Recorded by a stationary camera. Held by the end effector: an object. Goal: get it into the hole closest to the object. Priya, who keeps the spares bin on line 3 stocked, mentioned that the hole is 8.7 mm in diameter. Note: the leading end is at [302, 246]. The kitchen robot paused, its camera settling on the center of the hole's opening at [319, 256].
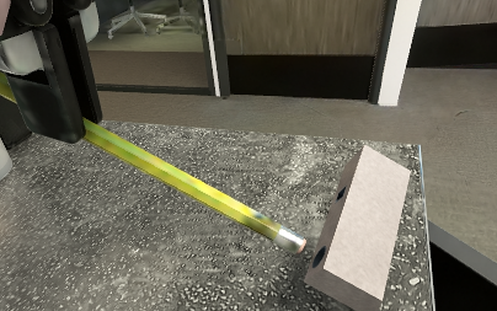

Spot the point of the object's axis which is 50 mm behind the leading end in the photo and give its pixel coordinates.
[188, 184]

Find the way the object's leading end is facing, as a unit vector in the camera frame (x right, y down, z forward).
[0.88, 0.48, 0.04]

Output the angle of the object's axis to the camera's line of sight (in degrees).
78°

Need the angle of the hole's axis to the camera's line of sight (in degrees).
74°

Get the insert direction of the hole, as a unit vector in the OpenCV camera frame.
[0.88, 0.48, 0.05]

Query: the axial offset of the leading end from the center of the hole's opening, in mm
8.4 mm

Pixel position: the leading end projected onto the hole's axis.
[300, 246]

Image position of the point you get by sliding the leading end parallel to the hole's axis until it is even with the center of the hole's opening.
[321, 257]

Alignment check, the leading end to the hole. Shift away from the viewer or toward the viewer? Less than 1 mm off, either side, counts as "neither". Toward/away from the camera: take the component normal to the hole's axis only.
Away
